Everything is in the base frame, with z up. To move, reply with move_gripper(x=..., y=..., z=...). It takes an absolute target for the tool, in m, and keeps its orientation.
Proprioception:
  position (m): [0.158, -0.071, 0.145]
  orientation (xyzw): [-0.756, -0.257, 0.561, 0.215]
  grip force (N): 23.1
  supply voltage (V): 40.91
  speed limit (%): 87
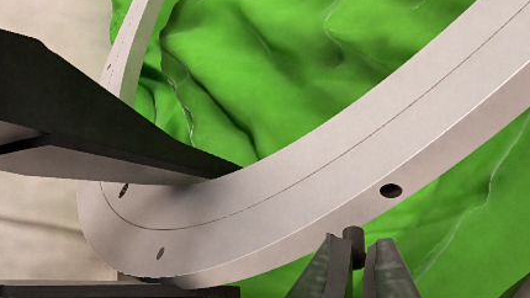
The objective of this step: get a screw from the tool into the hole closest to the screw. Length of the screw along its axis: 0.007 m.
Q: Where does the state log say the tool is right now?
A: [0.158, -0.071, 0.145]
